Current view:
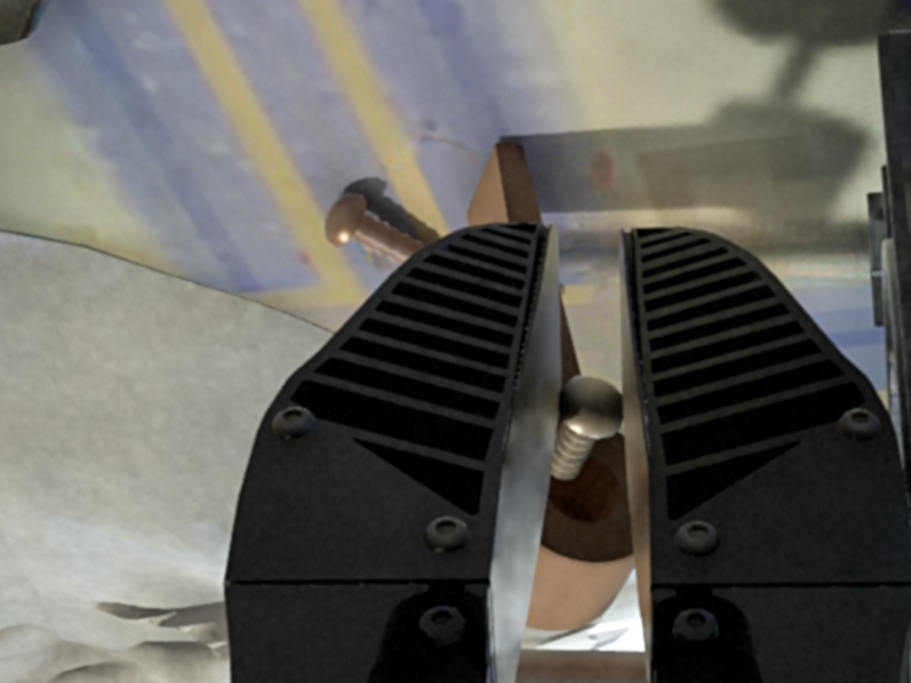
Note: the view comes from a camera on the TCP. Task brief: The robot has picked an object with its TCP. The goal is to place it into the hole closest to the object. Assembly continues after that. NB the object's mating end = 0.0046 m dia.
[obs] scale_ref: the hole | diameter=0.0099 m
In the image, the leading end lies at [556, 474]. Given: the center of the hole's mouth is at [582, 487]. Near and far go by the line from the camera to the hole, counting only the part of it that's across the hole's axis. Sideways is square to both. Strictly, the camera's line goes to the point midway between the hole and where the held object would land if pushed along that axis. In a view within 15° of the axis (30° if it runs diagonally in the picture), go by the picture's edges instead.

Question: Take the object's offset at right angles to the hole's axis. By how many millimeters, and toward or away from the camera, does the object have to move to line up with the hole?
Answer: 1.8 mm away from the camera.
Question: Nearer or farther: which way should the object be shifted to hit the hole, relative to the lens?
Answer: Farther
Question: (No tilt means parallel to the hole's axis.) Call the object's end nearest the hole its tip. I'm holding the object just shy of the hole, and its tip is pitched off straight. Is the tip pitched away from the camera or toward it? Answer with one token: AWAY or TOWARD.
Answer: TOWARD
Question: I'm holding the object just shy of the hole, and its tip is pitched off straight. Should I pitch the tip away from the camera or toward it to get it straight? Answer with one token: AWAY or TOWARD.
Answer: AWAY
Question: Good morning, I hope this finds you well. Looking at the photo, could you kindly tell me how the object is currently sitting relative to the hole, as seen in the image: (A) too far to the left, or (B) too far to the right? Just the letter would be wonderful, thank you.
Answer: A
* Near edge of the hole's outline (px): [566, 516]
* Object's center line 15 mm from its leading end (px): [597, 395]
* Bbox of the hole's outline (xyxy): [543, 452, 620, 522]
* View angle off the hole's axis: 38 deg
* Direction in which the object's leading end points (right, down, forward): [-0.35, 0.72, 0.60]
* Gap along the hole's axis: 2.1 mm
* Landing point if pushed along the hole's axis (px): [551, 483]
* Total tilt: 4 deg
